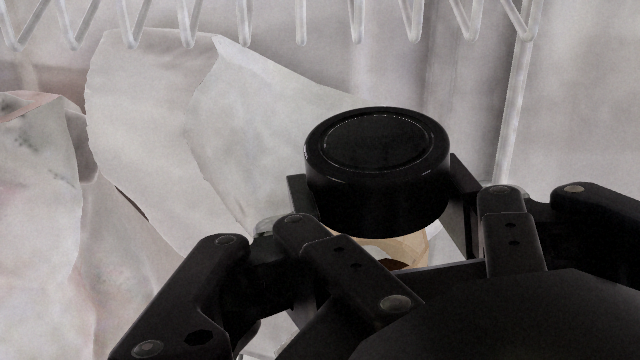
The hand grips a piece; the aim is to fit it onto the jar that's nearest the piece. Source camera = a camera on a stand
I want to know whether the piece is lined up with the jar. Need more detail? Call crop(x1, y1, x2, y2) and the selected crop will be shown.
crop(220, 60, 520, 360)
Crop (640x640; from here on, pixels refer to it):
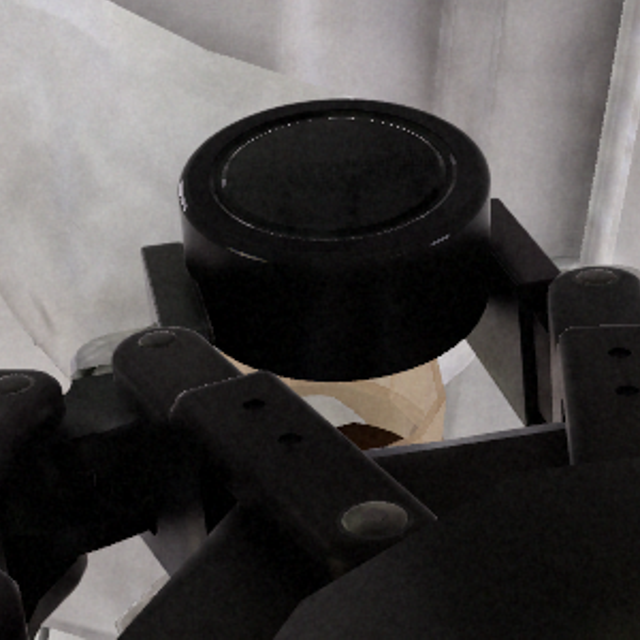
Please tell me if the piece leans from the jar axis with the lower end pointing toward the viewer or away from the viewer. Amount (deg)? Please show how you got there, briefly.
If it were straight, the piece would be seen about 52° from end-on
It's seen about 54° from end-on
Its upper end leans 54 - 52 = 2° away from the viewer, so its lower end points toward the viewer
Final answer: 2° toward
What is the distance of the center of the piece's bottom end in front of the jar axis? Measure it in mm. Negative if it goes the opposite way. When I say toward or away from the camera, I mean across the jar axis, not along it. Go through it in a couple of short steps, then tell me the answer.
Lower end at [337, 288], jar at [327, 380]
Gap along the axis ≈ 24.6 mm
Pushed straight on, it lands at [331, 411]
Its miss has a component of 30.4 px toward the viewer
Scale that way ≈ 4.26 px/mm
Offset = 30.4 / 4.26 = 7.1 mm
Final answer: 7.1
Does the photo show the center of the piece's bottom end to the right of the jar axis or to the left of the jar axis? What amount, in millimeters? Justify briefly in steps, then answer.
Lower end at [337, 288], jar at [327, 380]
Gap along the axis ≈ 24.6 mm
Pushed straight on, it lands at [331, 411]
Its miss has a component of 5.5 px to the right
Scale that way ≈ 6.32 px/mm
Offset = 5.5 / 6.32 = 0.9 mm
Final answer: 0.9 mm right
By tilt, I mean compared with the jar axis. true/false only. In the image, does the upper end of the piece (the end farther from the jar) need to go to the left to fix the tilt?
false
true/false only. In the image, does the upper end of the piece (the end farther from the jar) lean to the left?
true
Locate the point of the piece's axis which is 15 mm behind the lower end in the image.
[333, 203]
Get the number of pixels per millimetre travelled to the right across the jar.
6.2
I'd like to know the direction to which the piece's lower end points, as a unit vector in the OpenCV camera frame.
[0.08, 0.82, 0.56]
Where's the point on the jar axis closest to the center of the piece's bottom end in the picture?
[333, 259]
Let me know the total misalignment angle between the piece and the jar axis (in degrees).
5
